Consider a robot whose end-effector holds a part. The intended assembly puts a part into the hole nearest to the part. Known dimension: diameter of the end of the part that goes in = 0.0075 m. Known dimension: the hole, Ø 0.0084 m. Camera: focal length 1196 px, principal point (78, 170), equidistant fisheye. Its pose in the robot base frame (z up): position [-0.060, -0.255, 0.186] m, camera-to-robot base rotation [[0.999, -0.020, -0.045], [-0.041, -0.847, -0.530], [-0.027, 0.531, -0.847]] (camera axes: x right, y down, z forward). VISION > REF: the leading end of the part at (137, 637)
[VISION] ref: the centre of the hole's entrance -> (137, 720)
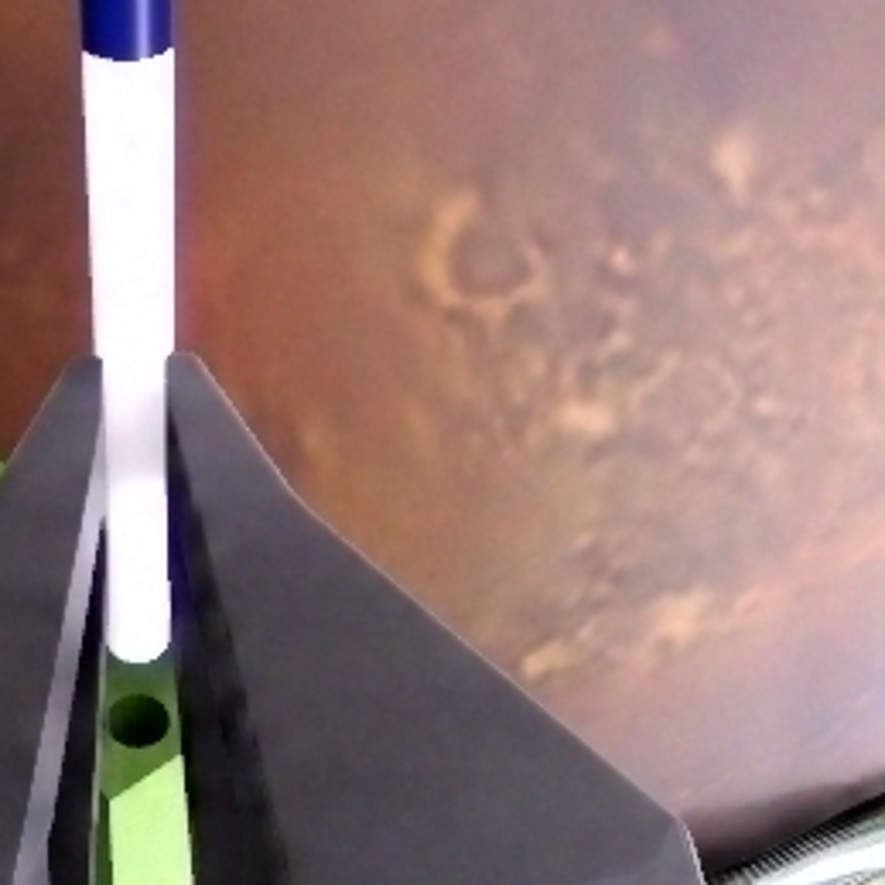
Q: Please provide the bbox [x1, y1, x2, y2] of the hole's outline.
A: [105, 694, 170, 747]
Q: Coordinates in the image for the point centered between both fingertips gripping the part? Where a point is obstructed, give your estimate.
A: (134, 399)
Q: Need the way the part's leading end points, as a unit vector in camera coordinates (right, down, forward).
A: [0.04, 0.86, 0.51]
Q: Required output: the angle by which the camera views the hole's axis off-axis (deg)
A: 32 deg
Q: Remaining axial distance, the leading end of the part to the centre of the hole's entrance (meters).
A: 0.0150 m
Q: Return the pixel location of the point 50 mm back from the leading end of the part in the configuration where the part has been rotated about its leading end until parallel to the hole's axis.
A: (133, 328)
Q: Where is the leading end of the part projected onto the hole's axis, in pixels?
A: (137, 657)
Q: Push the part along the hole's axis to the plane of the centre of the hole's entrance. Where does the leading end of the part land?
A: (138, 701)
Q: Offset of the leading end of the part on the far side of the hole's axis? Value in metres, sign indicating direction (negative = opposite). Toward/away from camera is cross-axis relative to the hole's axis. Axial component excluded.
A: 0.0031
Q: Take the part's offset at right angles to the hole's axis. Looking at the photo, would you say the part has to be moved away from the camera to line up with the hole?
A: No
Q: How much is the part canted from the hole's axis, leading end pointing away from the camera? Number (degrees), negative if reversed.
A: -1
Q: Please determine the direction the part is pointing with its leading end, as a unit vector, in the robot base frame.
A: [0.00, -1.00, 0.02]
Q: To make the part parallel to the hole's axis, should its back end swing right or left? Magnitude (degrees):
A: 0 deg
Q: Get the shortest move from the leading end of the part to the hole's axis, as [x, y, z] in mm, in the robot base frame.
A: [-0.1, 0.0, 3.1]
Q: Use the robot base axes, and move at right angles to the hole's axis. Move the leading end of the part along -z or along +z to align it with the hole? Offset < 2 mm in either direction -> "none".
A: +z
